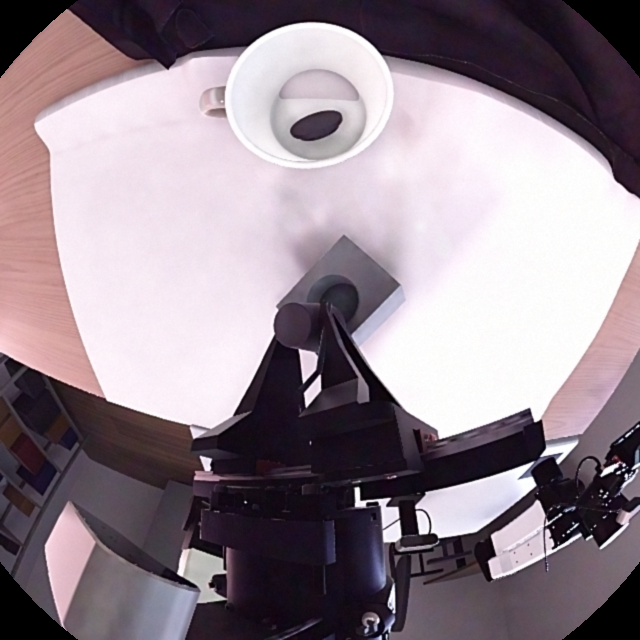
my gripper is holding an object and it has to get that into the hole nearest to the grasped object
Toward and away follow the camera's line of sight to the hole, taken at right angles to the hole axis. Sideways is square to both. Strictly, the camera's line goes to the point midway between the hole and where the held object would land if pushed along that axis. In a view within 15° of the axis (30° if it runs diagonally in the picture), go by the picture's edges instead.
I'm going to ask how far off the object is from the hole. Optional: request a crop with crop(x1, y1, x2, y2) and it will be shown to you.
crop(230, 260, 430, 460)
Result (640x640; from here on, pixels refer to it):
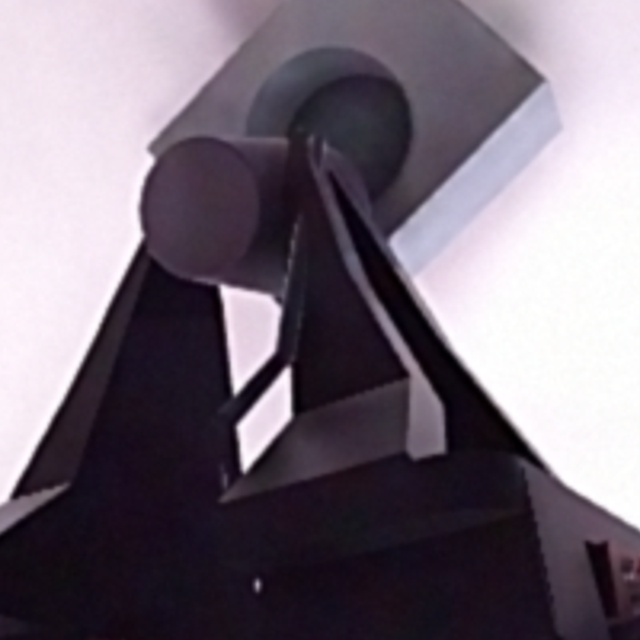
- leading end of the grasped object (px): (295,219)
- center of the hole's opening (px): (325,131)
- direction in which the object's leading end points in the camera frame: [0.44, 0.08, 0.90]
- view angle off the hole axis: 22°
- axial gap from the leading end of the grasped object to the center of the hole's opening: 5.7 mm
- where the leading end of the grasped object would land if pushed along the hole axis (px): (306,222)
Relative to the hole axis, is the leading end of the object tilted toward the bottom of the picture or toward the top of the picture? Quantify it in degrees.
5° up
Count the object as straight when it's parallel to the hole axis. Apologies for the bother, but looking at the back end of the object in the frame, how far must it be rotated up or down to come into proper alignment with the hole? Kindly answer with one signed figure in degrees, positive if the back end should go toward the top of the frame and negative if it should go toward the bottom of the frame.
+5°
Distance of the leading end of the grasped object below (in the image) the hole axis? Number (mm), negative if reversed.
17.3
